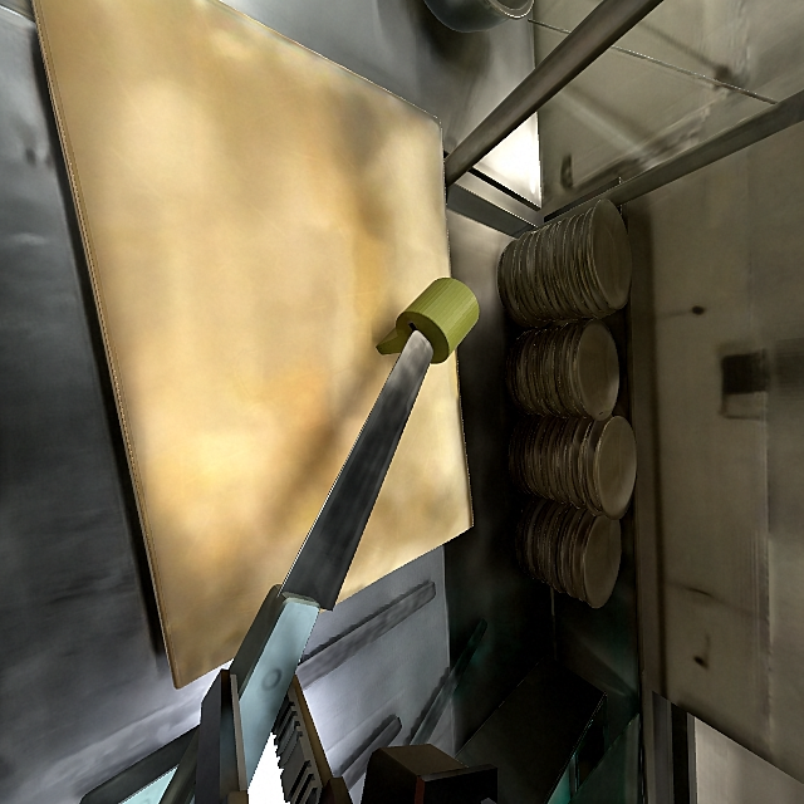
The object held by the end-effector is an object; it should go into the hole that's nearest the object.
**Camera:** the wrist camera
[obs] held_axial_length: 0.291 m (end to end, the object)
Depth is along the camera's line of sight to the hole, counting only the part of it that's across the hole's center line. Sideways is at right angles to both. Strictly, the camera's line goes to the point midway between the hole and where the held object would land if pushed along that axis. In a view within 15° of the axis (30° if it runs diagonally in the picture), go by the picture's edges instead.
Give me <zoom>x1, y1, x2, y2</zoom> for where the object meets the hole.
<zoom>310, 280, 490, 460</zoom>
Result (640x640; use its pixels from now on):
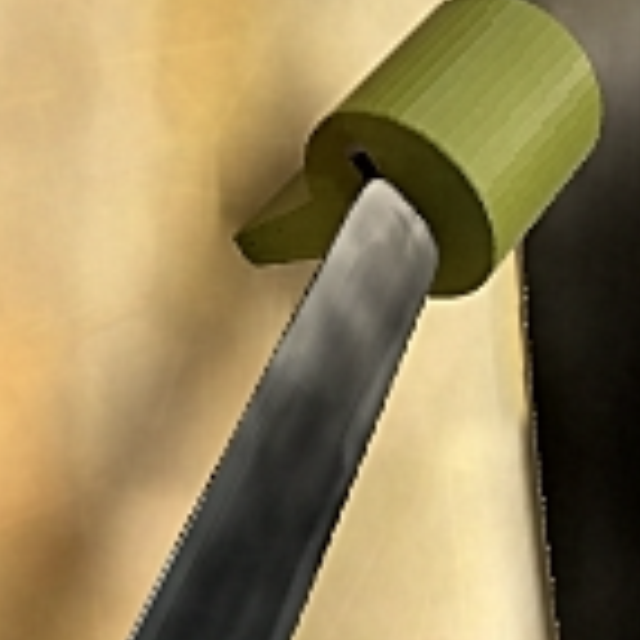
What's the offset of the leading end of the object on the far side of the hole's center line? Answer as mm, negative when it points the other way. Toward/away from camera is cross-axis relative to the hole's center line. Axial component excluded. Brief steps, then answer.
Leading end at [409, 207], hole at [395, 211]
Gap along the axis ≈ 3.1 mm
Pushed straight in, it lands at [417, 197]
Its miss has a component of 24.9 px nearer to the camera
Scale that way ≈ 3.01 px/mm
Offset = 24.9 / 3.01 = 8.3 mm
Answer: -8.3
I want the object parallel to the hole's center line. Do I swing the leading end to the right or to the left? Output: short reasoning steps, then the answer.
Leading end at [409, 207]
50 mm back along its center line: [318, 410]
If it were straight, that would be at [259, 375]
The difference has a component of 66.7 px to the right
At about 5.53 px/mm, that's 66.7 / 5.53 = 12.1 mm
Its back end leans asin(12.1 / 50) = 14° that way, so its leading end points to the left
Answer: Right
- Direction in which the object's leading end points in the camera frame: [0.36, -0.83, 0.43]
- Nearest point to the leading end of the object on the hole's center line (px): [387, 221]
